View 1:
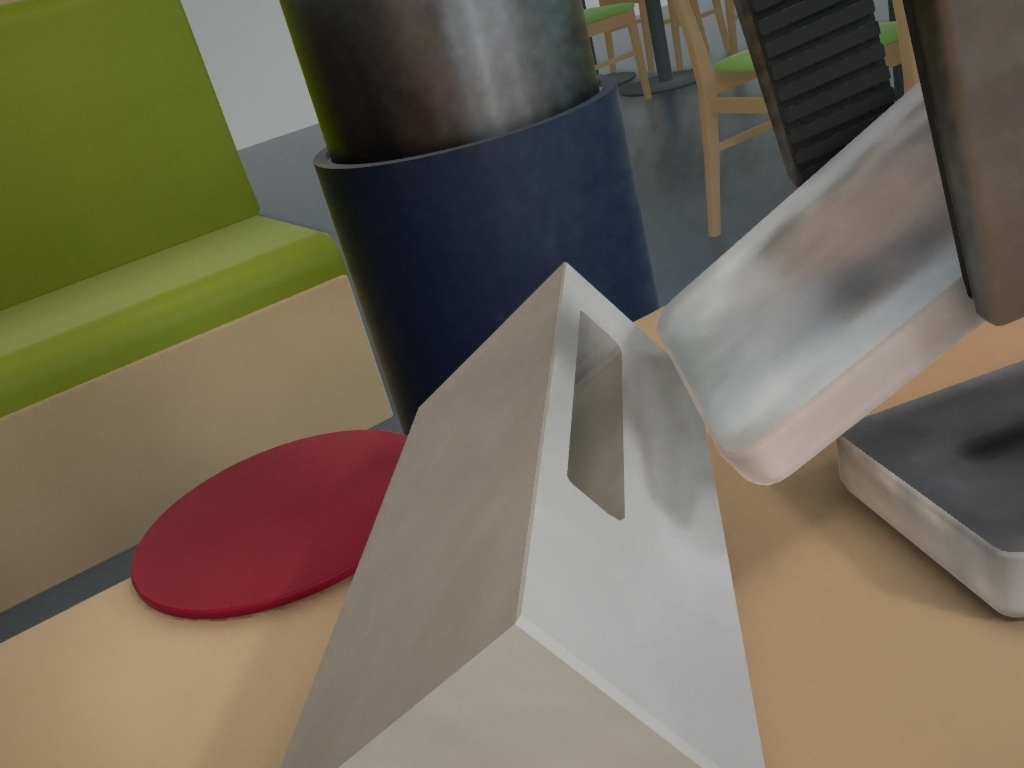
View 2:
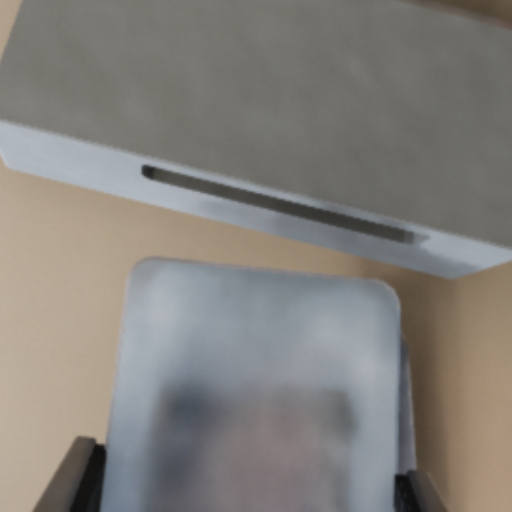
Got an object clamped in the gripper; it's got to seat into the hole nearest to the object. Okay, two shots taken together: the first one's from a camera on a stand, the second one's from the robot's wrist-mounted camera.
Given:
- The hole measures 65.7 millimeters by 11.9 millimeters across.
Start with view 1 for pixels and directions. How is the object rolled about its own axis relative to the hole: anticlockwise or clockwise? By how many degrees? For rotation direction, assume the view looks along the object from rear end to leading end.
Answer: anticlockwise, 5°

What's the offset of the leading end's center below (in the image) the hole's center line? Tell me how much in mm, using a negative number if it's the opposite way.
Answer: 10.6

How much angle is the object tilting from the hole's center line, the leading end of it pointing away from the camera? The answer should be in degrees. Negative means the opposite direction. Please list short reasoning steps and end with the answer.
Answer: If it were straight, the object would be seen about 75° from end-on
It's seen about 83° from end-on
Its rear end leans 83 - 75 = 8° further from the camera, so its leading end points nearer to the camera
So: -8

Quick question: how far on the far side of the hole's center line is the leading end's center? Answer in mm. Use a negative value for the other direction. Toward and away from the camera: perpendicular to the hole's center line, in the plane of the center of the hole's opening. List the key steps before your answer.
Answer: View 1: leading end at x=695, y=396, hole at x=599, y=400
View 2: leading end at x=264, y=268, hole at x=282, y=206
Let g be the gap along the axis, d the offset away from view 1's camera, and s the offset downward in view 1
s ≈ 10.6 mm
In view 1 it looks 13.0 mm out along the axis: 0.94 g + 0.34 d - 0.01 s = 13.0
In view 2 it looks -1.5 mm across the axis (right is positive): 0.87 d - 0.5 s = -1.5
Solving: g = 12.4 mm, d = 4.4 mm
So: 4.4
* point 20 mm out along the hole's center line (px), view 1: x=682, y=325
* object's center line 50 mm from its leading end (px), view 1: x=932, y=196
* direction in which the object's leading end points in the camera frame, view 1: [-0.72, 0.65, 0.25]
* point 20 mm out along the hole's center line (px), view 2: x=265, y=296
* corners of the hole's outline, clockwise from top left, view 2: x=142, y=163, x=433, y=237, x=414, y=246, x=140, y=177
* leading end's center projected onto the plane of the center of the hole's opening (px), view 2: x=274, y=216
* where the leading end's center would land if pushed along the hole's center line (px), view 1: x=644, y=439

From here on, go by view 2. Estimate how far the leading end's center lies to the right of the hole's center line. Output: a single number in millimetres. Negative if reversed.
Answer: -1.5

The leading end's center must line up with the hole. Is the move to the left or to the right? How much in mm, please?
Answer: right, 1.5 mm

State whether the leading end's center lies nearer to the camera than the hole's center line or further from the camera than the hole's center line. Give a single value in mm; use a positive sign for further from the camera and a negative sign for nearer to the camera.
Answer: 11.3

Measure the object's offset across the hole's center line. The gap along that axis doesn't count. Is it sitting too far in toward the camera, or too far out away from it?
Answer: Too far out away from it

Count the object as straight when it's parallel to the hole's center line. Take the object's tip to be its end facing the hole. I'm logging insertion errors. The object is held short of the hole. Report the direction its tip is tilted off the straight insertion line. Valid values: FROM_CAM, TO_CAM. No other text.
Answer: TO_CAM
